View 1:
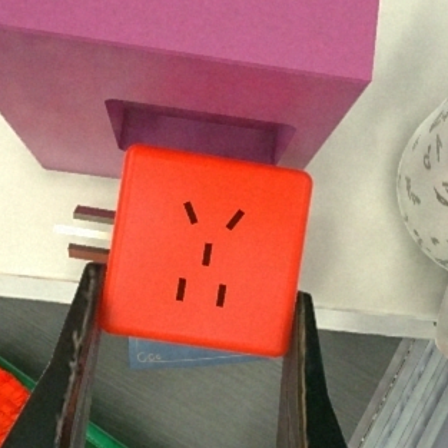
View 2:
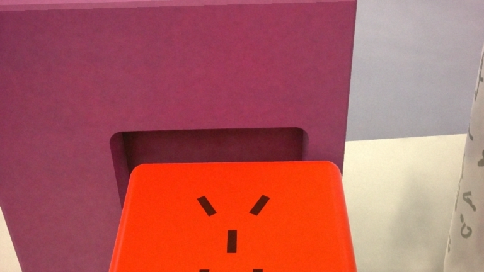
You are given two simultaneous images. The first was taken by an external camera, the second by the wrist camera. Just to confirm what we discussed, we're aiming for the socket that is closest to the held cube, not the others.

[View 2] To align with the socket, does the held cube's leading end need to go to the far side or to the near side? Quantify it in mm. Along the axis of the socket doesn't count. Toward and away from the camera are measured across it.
near side, 0.1 mm

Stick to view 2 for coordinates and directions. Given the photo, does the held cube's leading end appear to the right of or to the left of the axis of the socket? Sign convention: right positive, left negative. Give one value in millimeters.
8.3

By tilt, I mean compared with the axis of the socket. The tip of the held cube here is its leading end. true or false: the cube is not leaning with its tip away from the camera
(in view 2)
true
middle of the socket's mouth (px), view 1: [198, 140]
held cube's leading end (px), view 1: [218, 167]
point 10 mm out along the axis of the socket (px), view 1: [195, 167]
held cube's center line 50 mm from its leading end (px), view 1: [197, 305]
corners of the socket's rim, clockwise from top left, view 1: [102, 97], [299, 125], [272, 172], [119, 151]
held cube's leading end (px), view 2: [238, 224]
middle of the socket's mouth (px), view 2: [213, 206]
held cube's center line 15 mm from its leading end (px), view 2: [237, 262]
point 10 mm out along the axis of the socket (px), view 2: [212, 226]
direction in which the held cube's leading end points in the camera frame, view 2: [0.01, -0.65, 0.76]
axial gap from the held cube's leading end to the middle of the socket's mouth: 8.6 mm
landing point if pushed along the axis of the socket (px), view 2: [238, 206]
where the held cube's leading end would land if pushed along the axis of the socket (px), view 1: [221, 143]

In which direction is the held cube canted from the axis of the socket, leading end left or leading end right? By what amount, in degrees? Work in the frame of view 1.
right, 1.3°

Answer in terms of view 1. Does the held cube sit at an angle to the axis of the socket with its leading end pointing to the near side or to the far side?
near side

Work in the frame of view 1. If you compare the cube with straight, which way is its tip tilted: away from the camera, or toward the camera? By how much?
Toward the camera, 7.3 degrees
